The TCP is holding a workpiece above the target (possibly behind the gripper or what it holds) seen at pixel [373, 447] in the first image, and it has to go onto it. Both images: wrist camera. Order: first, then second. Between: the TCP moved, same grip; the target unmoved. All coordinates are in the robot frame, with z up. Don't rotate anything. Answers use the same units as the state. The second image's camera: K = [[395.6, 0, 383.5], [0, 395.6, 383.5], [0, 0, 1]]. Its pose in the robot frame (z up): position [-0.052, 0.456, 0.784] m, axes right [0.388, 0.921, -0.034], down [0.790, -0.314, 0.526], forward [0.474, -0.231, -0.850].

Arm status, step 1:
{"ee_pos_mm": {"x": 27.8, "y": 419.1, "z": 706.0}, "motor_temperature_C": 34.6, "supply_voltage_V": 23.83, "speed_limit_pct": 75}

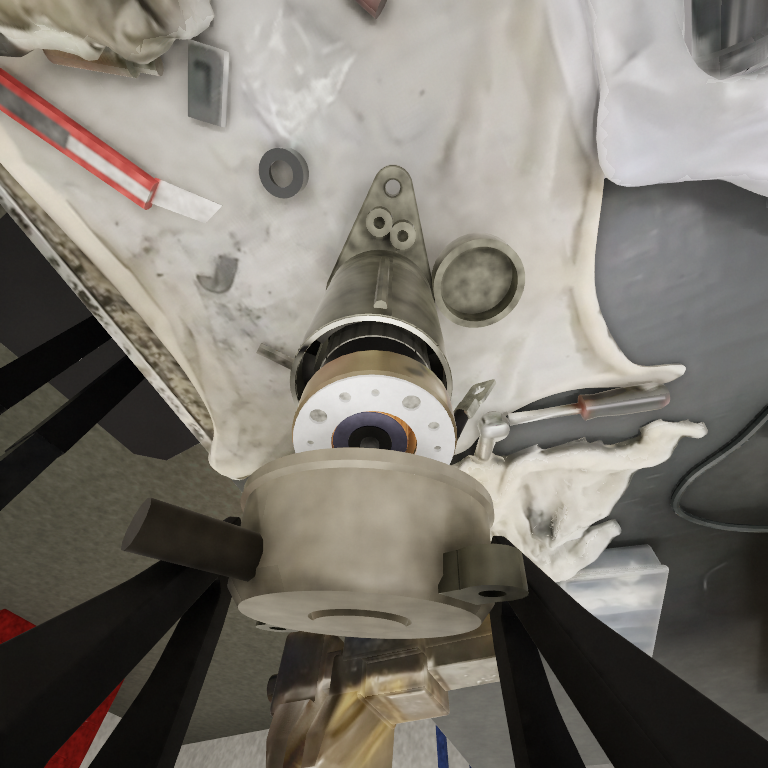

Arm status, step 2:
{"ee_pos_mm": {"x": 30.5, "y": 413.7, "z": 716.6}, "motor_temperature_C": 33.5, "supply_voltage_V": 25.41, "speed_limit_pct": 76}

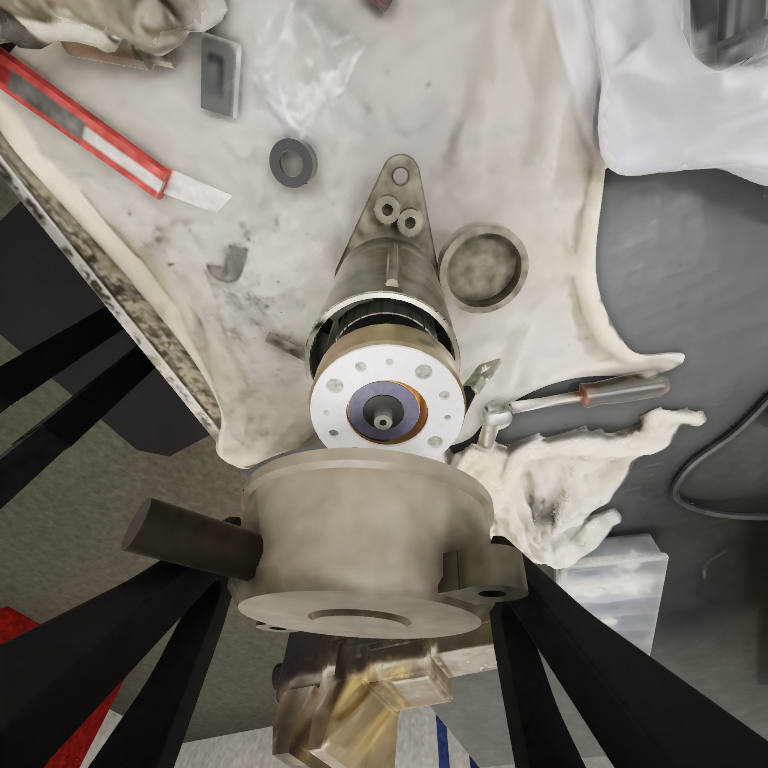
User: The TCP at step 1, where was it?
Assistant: {"x": 27.8, "y": 419.1, "z": 706.0}
